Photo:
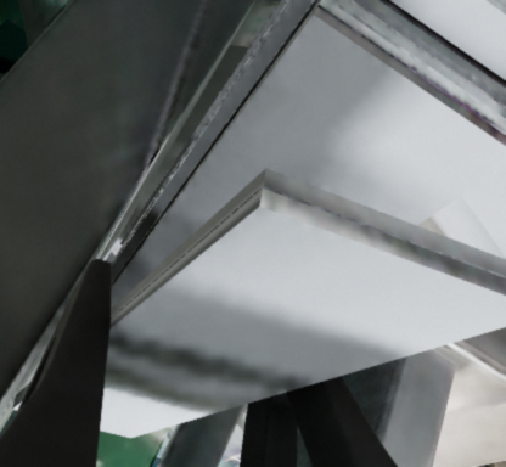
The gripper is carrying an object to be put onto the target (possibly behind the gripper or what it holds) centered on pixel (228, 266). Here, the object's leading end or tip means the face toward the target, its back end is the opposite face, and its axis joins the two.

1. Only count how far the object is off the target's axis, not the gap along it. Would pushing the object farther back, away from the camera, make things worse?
No

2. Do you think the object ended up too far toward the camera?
Yes

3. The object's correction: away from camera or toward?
Away from the camera.

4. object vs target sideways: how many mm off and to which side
2 mm, left

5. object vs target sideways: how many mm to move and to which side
2 mm, right

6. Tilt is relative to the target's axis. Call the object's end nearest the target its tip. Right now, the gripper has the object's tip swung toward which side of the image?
Left

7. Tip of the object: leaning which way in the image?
Left

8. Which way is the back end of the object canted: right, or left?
It's canted right.

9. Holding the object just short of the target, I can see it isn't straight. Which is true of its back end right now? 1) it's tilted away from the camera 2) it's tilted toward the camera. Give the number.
1

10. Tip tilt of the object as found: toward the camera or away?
As found, the tip is tilted 7° toward the camera.

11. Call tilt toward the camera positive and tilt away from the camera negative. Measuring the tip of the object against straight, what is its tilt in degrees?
+7°
